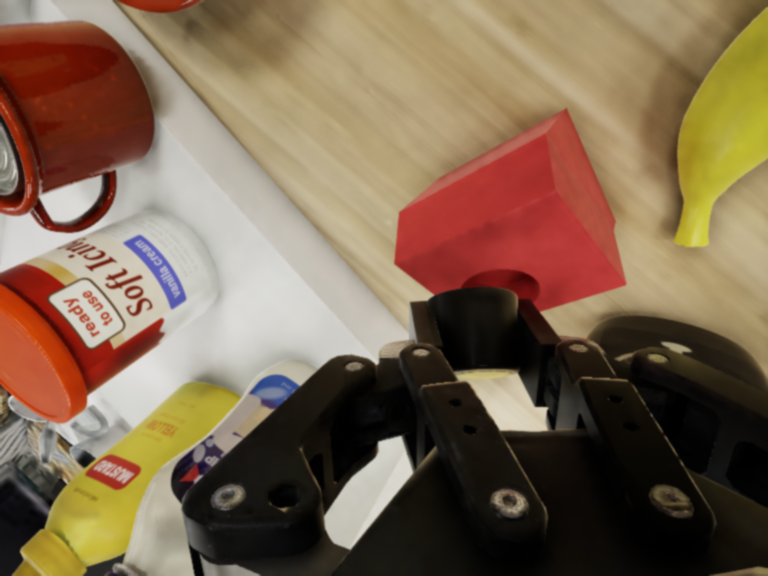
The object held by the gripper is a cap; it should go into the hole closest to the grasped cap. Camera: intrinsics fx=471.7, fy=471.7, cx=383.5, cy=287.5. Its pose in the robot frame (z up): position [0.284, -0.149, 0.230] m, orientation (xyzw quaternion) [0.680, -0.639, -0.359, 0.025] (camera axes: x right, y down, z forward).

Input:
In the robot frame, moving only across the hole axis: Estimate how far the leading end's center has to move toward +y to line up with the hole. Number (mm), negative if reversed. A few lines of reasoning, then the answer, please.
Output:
Move to the right ≈ 11.1 mm, along [0.07, -0.95, -0.31]
Move further from the camera ≈ 36.0 mm, along [-0.91, 0.06, -0.41]
y: 11.1 × -0.95 + 36.0 × 0.06 = -8.4 mm
Answer: -8.4
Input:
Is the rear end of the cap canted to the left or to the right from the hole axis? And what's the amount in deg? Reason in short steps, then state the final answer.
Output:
Leading end at [471, 300]
20 mm back along its center line: [475, 356]
If it were straight, that would be at [472, 351]
The difference has a component of 3.2 px to the right
At about 3.01 px/mm, that's 3.2 / 3.01 = 1.1 mm
Its rear end leans asin(1.1 / 20) = 3° that way, so its leading end points to the left
Answer: right, 3°
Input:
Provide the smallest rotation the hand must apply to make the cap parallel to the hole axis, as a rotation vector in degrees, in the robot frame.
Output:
[-4, 16, 4]
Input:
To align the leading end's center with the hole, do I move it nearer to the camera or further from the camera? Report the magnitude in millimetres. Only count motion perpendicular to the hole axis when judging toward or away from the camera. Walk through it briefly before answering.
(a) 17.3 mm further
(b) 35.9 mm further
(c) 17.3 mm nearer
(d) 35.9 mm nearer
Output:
Leading end at [471, 300], hole at [499, 292]
Gap along the axis ≈ 27.1 mm
Pushed straight in, it lands at [469, 242]
Its miss has a component of 51.7 px nearer to the camera
Scale that way ≈ 1.44 px/mm
Offset = 51.7 / 1.44 = 35.9 mm
Answer: b
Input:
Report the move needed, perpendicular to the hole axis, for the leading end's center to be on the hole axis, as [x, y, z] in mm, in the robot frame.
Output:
[-32.0, -8.3, -18.1]
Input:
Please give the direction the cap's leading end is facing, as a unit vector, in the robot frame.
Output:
[0.65, 0.33, -0.69]
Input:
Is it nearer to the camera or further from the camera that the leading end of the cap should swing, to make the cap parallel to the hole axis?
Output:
further
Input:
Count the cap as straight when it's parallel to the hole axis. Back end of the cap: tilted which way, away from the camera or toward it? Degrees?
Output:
Away from the camera, 17°
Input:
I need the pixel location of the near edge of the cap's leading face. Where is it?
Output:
[469, 286]
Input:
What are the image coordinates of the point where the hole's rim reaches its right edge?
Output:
[540, 291]
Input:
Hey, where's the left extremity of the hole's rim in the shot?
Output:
[459, 294]
